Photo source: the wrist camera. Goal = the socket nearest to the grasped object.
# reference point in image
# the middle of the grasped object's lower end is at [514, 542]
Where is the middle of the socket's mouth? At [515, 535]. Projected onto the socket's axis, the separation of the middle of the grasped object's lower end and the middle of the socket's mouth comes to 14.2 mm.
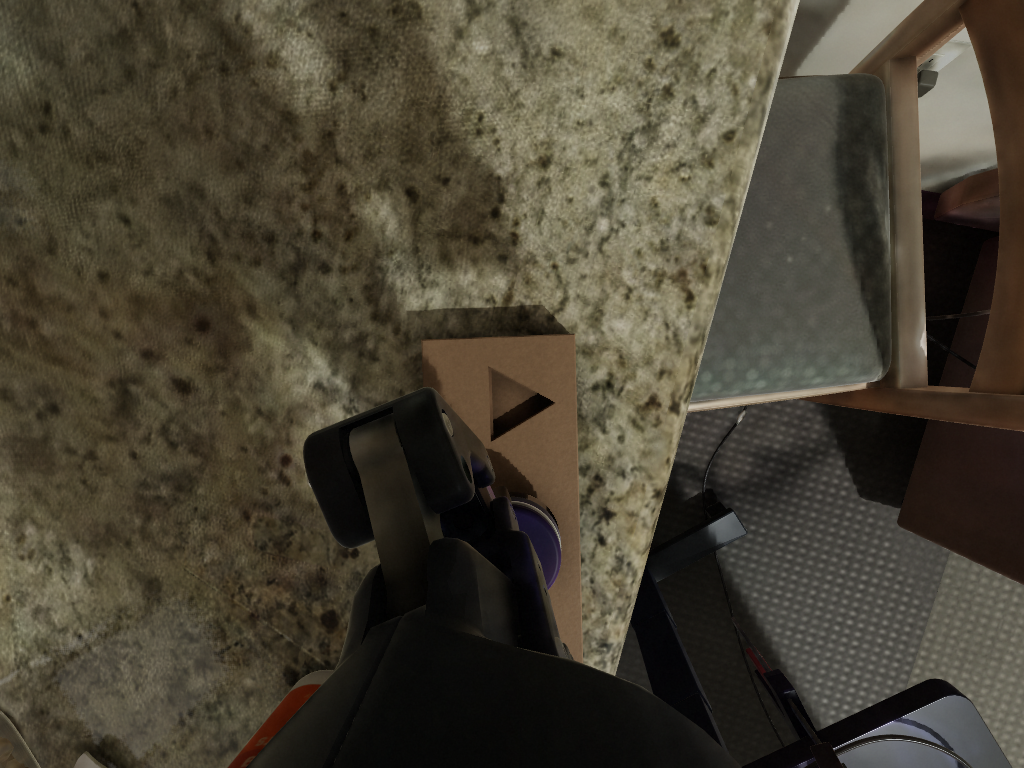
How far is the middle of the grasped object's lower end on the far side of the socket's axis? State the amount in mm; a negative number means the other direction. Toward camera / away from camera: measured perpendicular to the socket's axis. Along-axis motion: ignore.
-2.9

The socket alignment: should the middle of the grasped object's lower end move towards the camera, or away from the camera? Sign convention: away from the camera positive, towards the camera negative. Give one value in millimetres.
2.9

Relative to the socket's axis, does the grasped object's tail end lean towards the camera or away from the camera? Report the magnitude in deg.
towards, 1°

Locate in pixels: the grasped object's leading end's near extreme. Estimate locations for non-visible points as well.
[525, 498]

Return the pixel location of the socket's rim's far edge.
[505, 576]

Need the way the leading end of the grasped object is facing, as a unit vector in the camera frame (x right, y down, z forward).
[0.10, -0.03, 0.99]

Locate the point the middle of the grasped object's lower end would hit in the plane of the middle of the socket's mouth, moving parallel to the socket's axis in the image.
[517, 529]

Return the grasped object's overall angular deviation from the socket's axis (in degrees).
1°
